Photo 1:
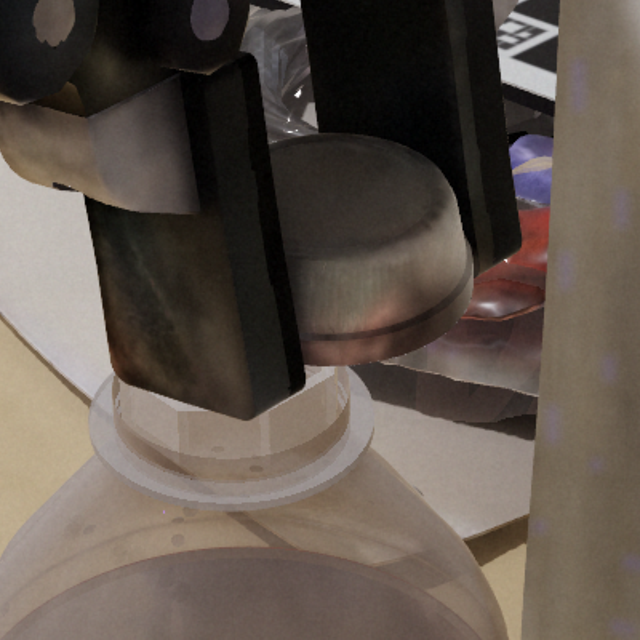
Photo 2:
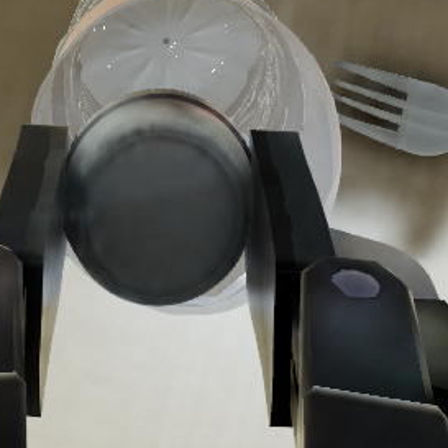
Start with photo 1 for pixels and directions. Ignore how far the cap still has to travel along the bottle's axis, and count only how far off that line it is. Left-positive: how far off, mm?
-11.0 mm
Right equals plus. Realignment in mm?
-11.0 mm
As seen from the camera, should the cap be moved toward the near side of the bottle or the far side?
far
